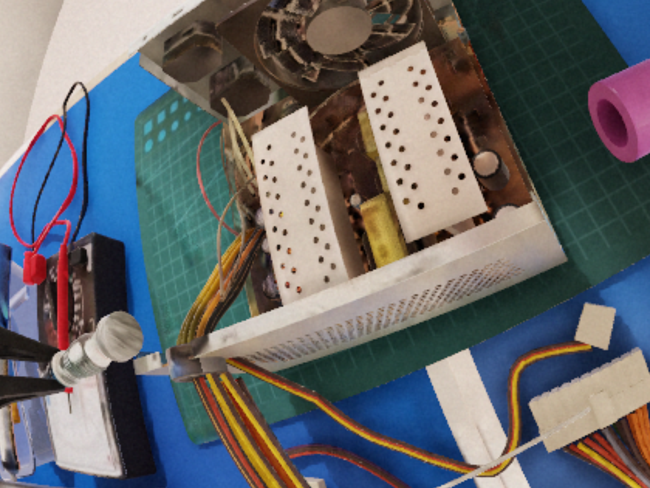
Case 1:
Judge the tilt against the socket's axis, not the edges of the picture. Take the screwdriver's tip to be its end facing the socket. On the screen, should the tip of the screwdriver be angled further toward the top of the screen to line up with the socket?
No
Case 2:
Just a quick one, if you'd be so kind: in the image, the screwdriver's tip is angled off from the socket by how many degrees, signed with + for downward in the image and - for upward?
-2°
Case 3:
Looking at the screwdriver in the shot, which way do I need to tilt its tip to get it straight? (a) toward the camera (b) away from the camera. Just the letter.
b
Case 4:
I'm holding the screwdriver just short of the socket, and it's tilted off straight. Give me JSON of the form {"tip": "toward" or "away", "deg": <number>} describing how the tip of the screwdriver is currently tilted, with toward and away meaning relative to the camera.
{"tip": "toward", "deg": 24}
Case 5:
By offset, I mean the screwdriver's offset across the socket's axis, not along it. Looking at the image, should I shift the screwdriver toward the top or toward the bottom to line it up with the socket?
Shift it toward the bottom of the image.
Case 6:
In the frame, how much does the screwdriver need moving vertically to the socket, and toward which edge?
4.5 mm, toward the bottom edge
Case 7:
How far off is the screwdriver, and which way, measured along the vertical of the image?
4.5 mm toward the top
